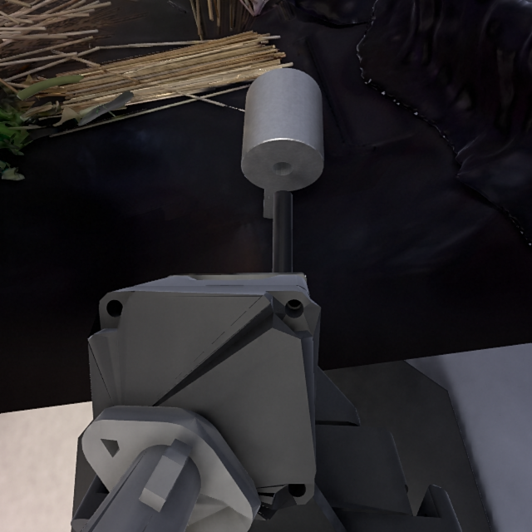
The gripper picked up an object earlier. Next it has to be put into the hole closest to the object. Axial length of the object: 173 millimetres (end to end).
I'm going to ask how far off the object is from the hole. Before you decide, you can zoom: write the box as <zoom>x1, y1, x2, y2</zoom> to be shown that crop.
<zoom>220, 160, 340, 280</zoom>
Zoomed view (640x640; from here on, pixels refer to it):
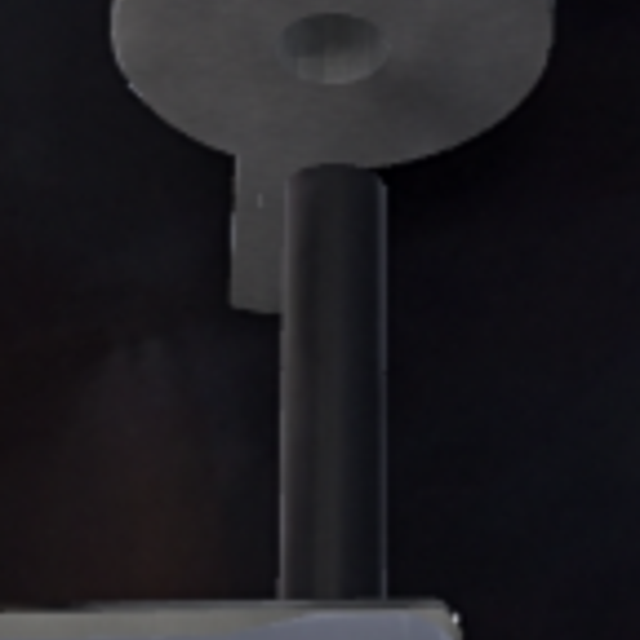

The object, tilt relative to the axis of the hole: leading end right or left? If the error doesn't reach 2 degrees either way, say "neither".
neither

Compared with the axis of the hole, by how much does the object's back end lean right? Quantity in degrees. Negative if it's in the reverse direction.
1

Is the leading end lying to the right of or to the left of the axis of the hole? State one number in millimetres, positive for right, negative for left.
1

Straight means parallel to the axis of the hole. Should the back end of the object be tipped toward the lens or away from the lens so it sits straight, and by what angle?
Toward the lens, 5°

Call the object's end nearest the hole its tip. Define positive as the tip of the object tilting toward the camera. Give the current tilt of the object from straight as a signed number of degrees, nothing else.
5
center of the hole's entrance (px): (331, 49)
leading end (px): (334, 186)
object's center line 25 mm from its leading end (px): (332, 373)
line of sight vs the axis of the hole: 53 degrees
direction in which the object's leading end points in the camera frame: [0.02, -0.97, 0.23]
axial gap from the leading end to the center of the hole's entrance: 20 mm
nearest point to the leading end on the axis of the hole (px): (328, 186)
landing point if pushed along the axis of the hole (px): (336, 49)
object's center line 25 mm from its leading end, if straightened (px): (330, 366)
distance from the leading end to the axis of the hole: 1 mm
